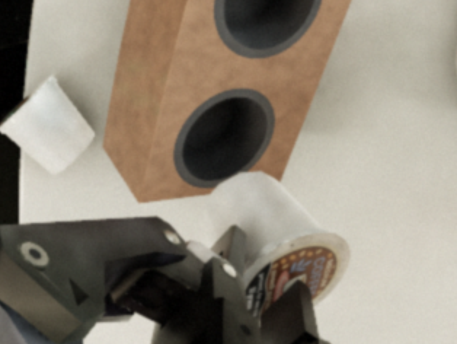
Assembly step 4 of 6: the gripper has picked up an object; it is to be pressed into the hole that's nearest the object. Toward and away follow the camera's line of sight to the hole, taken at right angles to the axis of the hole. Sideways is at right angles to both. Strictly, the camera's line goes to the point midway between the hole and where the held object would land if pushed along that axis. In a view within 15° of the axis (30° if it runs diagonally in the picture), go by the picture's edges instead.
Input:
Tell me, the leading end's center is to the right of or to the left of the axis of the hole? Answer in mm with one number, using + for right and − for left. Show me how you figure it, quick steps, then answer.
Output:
Leading end at x=240, y=205, hole at x=226, y=140
Gap along the axis ≈ 34.9 mm
Pushed straight in, it lands at x=200, y=160
Its miss has a component of 32.4 px left
Scale that way ≈ 2.16 px/mm
Offset = 32.4 / 2.16 = 15.0 mm
So: -15.0
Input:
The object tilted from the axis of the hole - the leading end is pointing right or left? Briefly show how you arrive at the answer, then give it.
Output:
Leading end at x=240, y=205
30 mm back along its center line: x=272, y=255
If it were straight, that would be at x=280, y=252
The difference has a component of 7.2 px left
At about 2.6 px/mm, that's 7.2 / 2.6 = 2.8 mm
Its rear end leans asin(2.8 / 30) = 5° that way, so its leading end points right
So: Right
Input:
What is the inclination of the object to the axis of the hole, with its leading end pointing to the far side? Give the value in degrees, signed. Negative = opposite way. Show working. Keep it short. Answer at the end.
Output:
Leading end at x=240, y=205
30 mm back along its center line: x=272, y=255
If it were straight, that would be at x=280, y=252
The difference has a component of 3.0 px to the near side
At about 1.32 px/mm, that's 3.0 / 1.32 = 2.3 mm
Its rear end leans asin(2.3 / 30) = 4° that way, so its leading end points to the far side
So: 4
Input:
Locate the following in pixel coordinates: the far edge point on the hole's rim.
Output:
x=246, y=164
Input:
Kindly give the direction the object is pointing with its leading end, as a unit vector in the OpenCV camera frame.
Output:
[-0.42, -0.66, 0.62]
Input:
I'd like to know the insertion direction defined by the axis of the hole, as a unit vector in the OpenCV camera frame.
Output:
[-0.53, -0.63, 0.57]
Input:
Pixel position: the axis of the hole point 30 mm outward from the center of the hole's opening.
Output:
x=261, y=177
